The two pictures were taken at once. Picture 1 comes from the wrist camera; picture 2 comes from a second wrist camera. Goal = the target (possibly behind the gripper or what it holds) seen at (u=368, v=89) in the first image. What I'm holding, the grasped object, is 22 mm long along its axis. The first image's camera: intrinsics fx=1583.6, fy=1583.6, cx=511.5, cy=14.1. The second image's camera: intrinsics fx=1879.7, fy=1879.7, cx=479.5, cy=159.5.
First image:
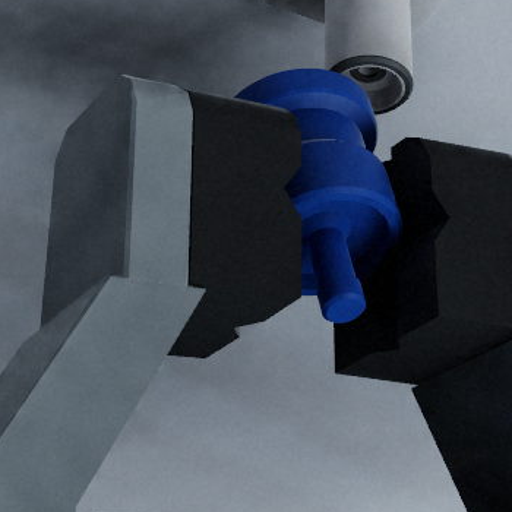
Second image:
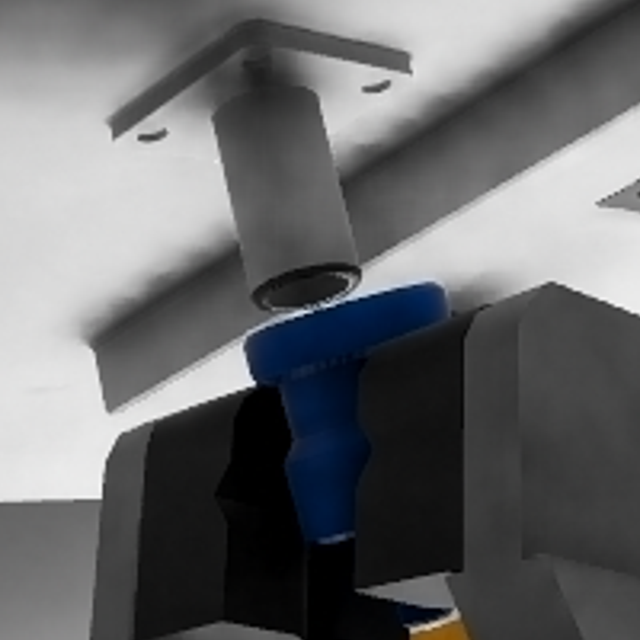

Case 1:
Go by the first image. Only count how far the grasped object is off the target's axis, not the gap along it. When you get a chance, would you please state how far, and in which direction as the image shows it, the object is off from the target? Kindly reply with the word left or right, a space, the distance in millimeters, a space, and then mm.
left 6.9 mm
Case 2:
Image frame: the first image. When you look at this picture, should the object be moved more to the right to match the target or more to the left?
right
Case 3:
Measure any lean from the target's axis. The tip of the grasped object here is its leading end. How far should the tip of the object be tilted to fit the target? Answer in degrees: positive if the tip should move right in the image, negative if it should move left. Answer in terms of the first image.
+12°
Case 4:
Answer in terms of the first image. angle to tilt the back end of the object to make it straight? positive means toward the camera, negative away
-7°
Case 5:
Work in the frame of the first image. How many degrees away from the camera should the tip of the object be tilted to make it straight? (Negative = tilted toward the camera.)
-7°
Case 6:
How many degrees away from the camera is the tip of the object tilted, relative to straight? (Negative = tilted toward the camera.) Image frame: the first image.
7°
